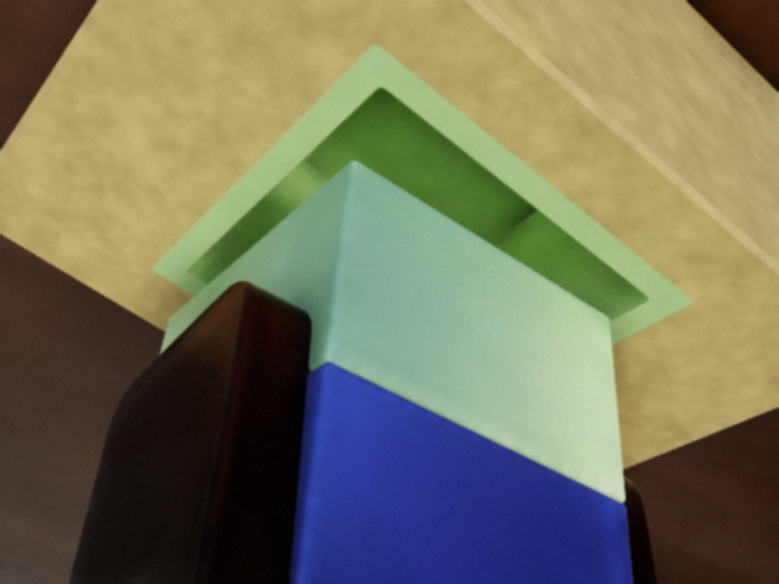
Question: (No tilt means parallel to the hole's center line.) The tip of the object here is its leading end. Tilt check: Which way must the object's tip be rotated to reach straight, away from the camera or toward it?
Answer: The tip must be rotated 4° away from the camera.

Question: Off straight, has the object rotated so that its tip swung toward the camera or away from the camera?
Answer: Toward the camera

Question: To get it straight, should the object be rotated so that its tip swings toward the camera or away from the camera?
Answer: Away from the camera

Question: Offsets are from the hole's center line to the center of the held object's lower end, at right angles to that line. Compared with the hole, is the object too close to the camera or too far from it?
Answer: Too far

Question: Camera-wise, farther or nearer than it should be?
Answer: Farther

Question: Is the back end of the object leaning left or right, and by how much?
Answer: Right, 7°

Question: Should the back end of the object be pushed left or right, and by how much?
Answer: Left, 7°

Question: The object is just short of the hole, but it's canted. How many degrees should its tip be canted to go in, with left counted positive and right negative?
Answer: -7°

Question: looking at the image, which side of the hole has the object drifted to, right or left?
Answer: left

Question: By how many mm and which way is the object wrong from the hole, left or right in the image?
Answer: 2 mm left

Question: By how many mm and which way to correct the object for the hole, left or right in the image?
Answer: 2 mm right
